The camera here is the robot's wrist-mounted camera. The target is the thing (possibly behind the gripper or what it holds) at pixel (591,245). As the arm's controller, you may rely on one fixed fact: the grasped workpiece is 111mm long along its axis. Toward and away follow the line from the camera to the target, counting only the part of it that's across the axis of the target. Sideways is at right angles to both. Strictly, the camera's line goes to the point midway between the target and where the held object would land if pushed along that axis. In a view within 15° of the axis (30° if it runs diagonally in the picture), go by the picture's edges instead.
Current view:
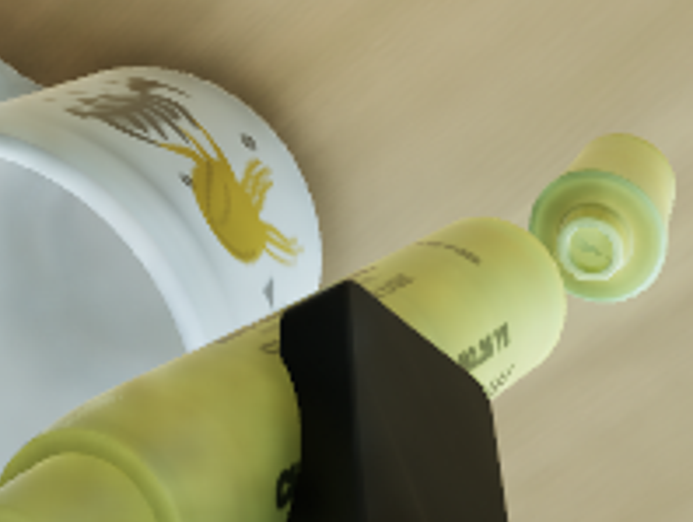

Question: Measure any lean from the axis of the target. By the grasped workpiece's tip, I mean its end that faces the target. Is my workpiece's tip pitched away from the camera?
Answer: Yes.
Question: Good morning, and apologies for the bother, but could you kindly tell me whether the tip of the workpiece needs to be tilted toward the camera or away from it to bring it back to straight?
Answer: Toward
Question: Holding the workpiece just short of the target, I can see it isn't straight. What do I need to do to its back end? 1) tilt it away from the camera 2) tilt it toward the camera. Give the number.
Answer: 1
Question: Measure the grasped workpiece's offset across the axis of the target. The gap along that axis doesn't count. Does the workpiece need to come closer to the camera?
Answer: No.
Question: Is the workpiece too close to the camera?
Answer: Yes.
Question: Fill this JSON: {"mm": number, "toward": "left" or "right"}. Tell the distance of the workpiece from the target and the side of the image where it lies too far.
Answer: {"mm": 8, "toward": "left"}
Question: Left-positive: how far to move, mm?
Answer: -8 mm
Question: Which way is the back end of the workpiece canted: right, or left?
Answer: It's canted left.
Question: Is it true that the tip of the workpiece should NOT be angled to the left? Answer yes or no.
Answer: no
